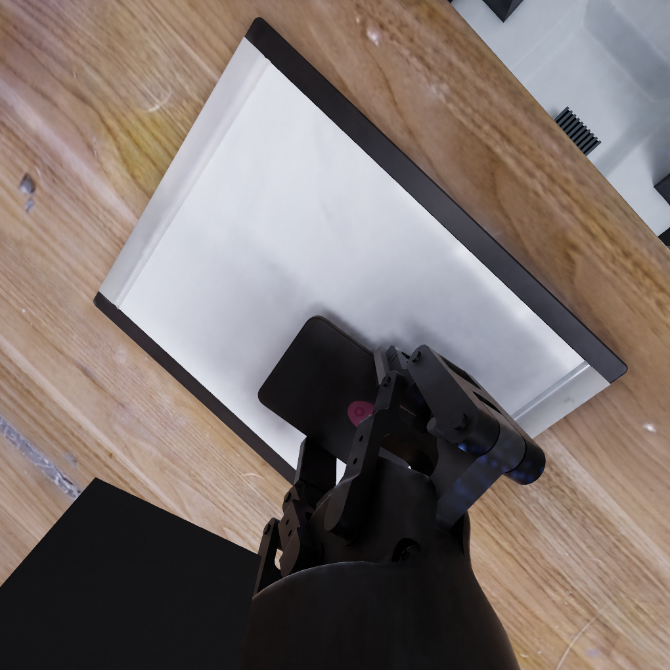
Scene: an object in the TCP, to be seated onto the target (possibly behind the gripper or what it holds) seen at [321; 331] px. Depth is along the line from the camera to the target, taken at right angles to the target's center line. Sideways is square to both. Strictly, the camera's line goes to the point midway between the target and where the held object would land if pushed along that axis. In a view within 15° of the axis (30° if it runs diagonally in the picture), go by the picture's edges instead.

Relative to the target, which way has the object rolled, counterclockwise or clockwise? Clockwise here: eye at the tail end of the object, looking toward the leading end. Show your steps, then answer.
Across its leading end, its midline runs from (284, 353) to (418, 451)
Matched to the target, that would run from (290, 347) to (412, 456)
So it's rolled about 7° counterclockwise
So: Counterclockwise
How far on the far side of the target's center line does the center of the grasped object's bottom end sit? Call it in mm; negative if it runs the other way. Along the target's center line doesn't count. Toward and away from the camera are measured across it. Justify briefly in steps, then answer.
Leading end at (351, 402), target at (321, 331)
Gap along the axis ≈ 27.6 mm
Pushed straight on, it lands at (359, 384)
Its miss has a component of 25.4 px away from the camera
Scale that way ≈ 1.42 px/mm
Offset = 25.4 / 1.42 = 17.9 mm
So: 17.9
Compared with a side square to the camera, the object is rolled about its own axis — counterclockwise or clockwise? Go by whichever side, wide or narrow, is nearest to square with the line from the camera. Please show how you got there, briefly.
Across its leading end, its midline runs from (284, 353) to (418, 451)
Square to the camera, that would run from (273, 378) to (433, 427)
So it's rolled about 21° clockwise
So: Clockwise
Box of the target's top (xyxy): [90, 11, 633, 554]
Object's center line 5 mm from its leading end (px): (350, 406)
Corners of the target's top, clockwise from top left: (256, 11), (633, 369), (367, 554), (90, 302)
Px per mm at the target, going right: 1.5
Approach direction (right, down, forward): [0.22, -0.27, 0.94]
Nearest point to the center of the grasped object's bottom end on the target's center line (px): (309, 343)
